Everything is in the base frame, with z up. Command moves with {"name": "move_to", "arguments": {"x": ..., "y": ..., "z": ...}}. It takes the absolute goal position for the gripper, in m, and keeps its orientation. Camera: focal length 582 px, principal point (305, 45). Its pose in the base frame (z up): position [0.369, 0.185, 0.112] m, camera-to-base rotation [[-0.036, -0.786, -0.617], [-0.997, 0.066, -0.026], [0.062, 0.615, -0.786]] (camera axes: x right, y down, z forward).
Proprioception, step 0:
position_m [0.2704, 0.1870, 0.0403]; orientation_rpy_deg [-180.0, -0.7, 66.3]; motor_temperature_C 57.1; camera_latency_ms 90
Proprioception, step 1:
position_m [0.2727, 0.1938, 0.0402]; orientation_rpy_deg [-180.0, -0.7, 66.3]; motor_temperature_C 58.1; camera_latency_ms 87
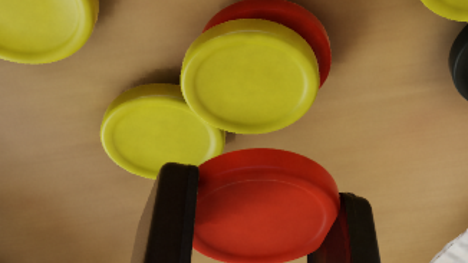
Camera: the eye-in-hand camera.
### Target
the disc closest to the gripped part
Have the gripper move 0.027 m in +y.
{"name": "move_to", "arguments": {"x": 0.2727, "y": 0.2208, "z": 0.0402}}
